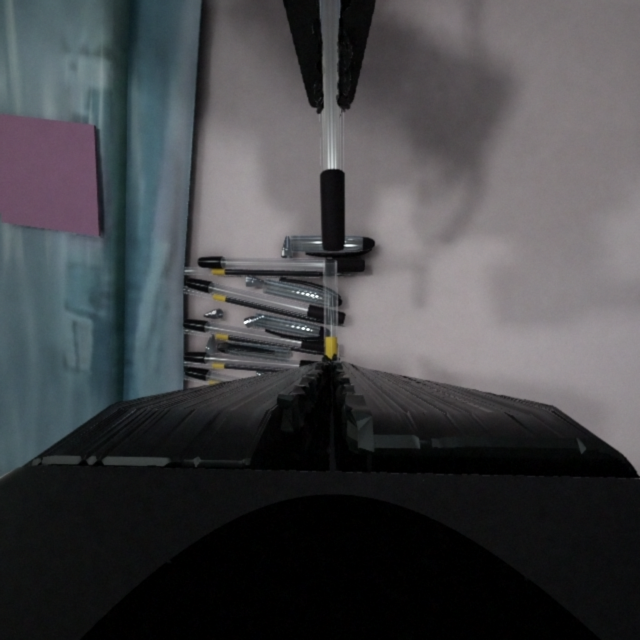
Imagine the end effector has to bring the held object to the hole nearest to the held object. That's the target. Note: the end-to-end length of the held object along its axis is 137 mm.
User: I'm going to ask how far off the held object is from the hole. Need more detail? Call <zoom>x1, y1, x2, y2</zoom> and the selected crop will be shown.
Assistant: <zoom>300, 230, 400, 330</zoom>
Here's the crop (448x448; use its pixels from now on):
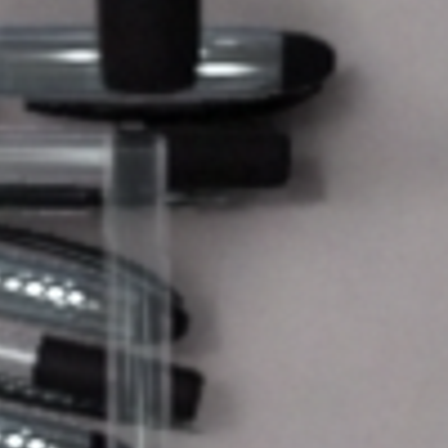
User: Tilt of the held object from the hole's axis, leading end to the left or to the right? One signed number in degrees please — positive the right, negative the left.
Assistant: 1
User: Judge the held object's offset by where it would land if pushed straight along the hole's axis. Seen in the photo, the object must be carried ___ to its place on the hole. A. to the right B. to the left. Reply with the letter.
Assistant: A
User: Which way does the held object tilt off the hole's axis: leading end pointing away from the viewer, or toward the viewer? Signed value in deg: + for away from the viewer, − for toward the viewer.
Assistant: 18
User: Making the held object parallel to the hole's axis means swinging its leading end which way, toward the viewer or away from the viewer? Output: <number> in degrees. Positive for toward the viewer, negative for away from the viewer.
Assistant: 18
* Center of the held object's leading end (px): (134, 141)
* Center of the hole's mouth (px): (149, 90)
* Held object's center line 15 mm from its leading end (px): (137, 303)
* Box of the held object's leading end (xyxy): [104, 132, 165, 151]
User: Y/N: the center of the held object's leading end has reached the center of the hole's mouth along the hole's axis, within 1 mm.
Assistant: No
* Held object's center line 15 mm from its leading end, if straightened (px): (140, 303)
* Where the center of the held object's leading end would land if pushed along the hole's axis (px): (133, 91)
